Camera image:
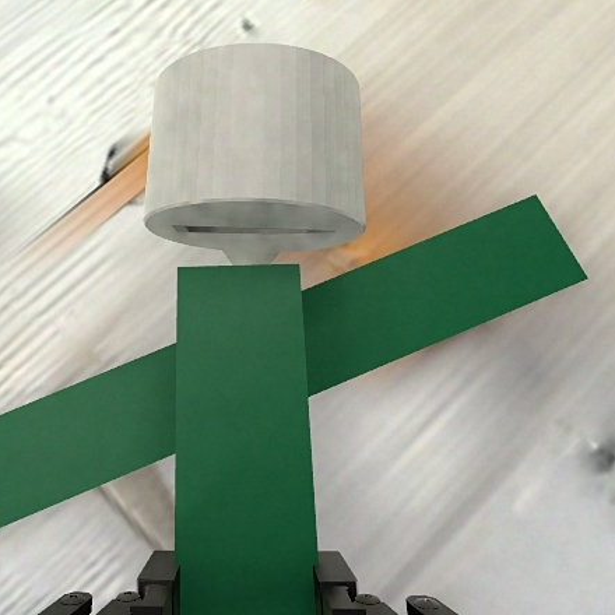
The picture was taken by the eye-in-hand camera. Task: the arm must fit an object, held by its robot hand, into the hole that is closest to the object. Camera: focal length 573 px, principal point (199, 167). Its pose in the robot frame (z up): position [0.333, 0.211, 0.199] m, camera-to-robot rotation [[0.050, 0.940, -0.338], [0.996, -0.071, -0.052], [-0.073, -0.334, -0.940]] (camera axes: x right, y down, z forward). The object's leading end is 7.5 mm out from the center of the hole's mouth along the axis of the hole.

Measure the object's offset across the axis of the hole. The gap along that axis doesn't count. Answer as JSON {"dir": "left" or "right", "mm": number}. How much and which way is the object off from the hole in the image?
{"dir": "left", "mm": 3}
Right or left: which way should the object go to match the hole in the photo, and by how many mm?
Right, 3 mm
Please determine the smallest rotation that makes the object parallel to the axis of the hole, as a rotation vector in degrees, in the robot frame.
[0, 0, -3]
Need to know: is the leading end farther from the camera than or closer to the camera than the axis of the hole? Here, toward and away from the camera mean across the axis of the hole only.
Farther
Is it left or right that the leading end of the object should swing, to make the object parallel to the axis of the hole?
Right
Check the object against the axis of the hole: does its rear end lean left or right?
Right
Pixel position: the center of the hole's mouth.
(252, 231)
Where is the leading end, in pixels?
(238, 265)
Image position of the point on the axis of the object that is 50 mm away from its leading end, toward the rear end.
(244, 488)
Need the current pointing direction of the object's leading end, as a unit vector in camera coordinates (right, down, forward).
[0.00, -0.94, 0.34]
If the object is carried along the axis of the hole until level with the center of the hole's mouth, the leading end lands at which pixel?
(239, 236)
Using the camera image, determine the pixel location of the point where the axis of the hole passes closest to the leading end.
(251, 261)
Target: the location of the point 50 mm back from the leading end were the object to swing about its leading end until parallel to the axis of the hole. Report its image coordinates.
(231, 488)
